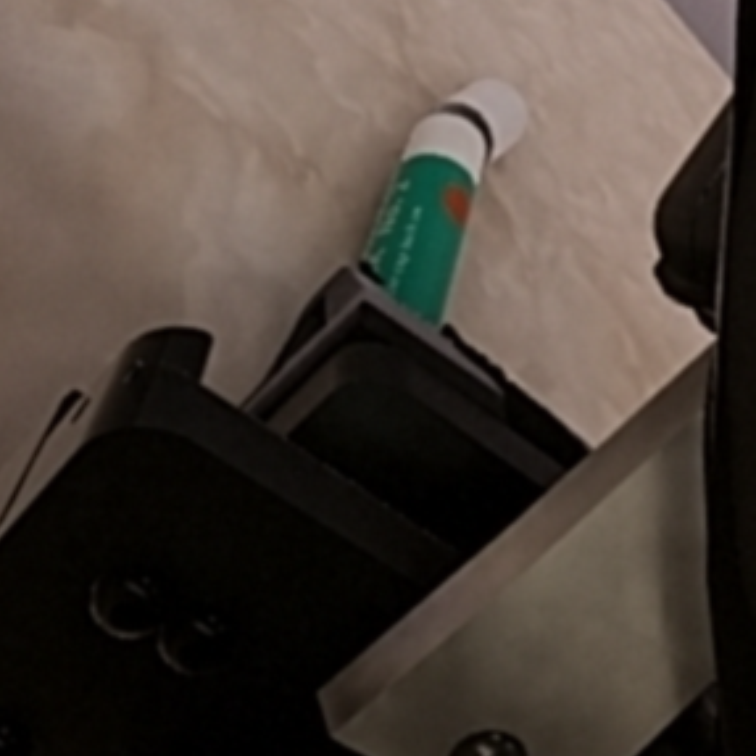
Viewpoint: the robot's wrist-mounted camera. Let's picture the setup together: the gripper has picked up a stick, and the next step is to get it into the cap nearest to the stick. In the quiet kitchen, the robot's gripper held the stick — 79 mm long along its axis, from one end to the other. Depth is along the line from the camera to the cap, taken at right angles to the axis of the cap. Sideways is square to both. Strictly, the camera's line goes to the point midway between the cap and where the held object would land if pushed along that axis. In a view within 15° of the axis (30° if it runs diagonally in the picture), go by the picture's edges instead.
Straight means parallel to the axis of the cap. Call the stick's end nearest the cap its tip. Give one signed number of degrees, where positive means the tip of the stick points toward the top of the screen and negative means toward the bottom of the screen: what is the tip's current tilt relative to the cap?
22.7
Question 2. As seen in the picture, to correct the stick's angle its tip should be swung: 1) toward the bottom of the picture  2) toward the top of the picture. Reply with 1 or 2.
1
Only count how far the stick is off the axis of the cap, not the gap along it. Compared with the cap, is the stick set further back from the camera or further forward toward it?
Further forward
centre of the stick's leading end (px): (448, 143)
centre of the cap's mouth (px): (458, 138)
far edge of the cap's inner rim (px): (433, 156)
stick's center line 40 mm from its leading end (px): (411, 261)
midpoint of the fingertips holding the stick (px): (383, 329)
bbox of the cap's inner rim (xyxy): [426, 102, 491, 173]
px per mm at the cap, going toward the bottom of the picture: 4.0
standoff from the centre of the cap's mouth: 7.5 mm
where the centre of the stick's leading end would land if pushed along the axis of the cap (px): (462, 133)
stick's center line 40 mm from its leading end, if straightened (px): (360, 205)
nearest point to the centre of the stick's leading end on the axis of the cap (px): (444, 148)
